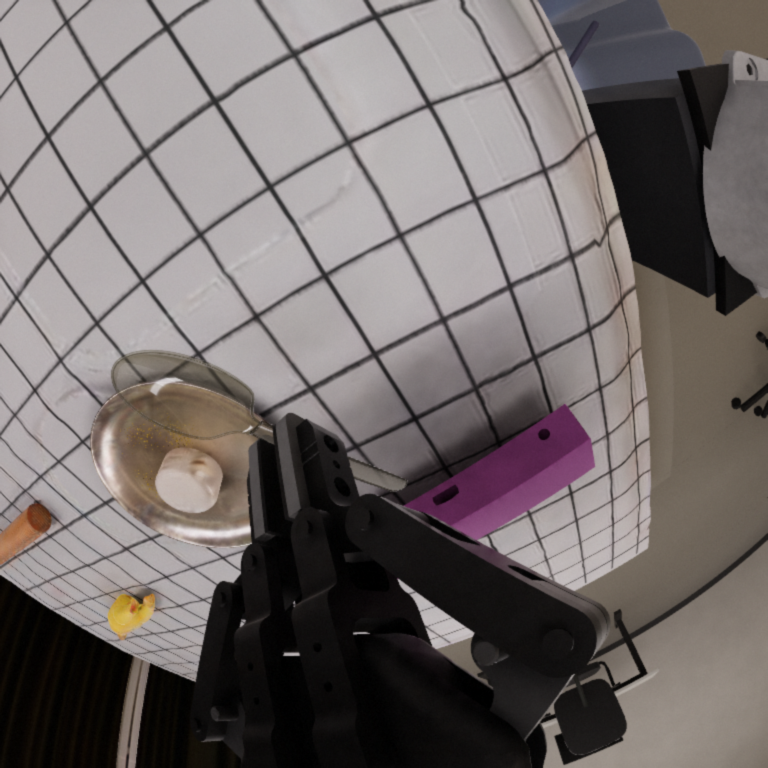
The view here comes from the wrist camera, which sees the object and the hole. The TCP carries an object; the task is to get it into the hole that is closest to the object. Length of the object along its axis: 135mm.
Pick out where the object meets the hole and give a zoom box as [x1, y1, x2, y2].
[340, 430, 490, 580]
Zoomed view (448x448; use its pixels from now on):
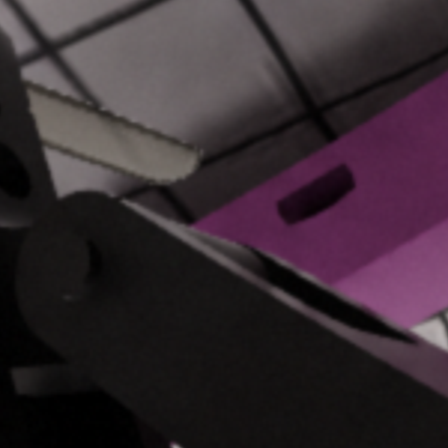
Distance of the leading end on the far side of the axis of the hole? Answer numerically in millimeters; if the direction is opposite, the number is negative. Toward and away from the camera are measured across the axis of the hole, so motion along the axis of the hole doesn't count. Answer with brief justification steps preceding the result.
Leading end at (189, 171), hole at (316, 196)
Gap along the axis ≈ 22.9 mm
Pushed straight in, it lands at (251, 203)
Its miss has a component of 53.2 px to the far side
Scale that way ≈ 5.07 px/mm
Offset = 53.2 / 5.07 = 10.5 mm
Answer: 10.5
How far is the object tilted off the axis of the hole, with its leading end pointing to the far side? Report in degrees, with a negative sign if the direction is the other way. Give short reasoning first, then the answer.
Leading end at (189, 171)
30 mm back along its center line: (68, 126)
If it were straight, that would be at (84, 117)
The difference has a component of 11.0 px to the far side
At about 5.61 px/mm, that's 11.0 / 5.61 = 2.0 mm
Its back end leans asin(2.0 / 30) = 4° that way, so its leading end points to the near side
Answer: -4
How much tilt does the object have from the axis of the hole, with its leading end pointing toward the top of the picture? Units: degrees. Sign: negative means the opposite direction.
4
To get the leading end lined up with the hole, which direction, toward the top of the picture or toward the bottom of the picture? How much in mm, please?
Up, 6.3 mm
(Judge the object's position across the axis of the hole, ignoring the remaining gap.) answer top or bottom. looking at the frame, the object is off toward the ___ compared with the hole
bottom
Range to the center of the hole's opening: 20.0 cm
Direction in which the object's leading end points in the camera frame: [0.60, 0.41, 0.69]
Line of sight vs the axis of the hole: 27 deg
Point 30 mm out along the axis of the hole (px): (238, 152)
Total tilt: 6 deg
